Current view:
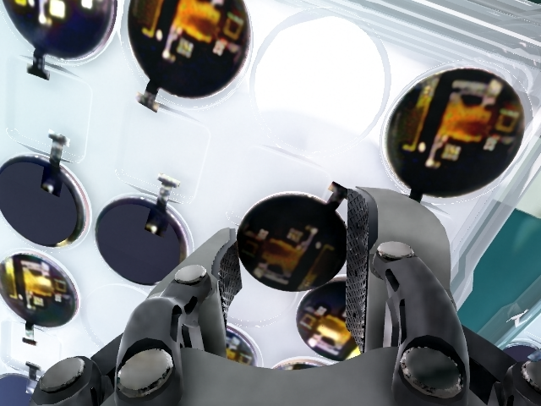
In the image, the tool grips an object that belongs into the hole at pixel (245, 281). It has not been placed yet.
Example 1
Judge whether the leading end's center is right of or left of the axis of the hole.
right

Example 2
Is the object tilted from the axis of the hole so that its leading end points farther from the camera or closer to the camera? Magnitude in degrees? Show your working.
If it were straight, the object would be seen about 27° from end-on
It's seen about 30° from end-on
Its tail end leans 30 - 27 = 3° farther from the camera, so its leading end points closer to the camera
Final answer: 3° closer

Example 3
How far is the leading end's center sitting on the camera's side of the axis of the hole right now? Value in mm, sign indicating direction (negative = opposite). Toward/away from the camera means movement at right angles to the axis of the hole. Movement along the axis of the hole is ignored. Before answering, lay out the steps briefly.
Leading end at [292, 242], hole at [245, 281]
Gap along the axis ≈ 4.2 mm
Pushed straight in, it lands at [292, 238]
Its miss has a component of 55.0 px closer to the camera
Scale that way ≈ 1.98 px/mm
Offset = 55.0 / 1.98 = 27.8 mm
Final answer: 27.8

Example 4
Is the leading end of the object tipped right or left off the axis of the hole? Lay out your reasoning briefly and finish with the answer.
Leading end at [292, 242]
10 mm back along its center line: [291, 256]
If it were straight, that would be at [290, 254]
The difference has a component of 2.1 px right
At about 2.63 px/mm, that's 2.1 / 2.63 = 0.8 mm
Its tail end leans asin(0.8 / 10) = 5° that way, so its leading end points left
Final answer: left

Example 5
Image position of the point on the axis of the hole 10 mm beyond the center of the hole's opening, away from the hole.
[240, 294]
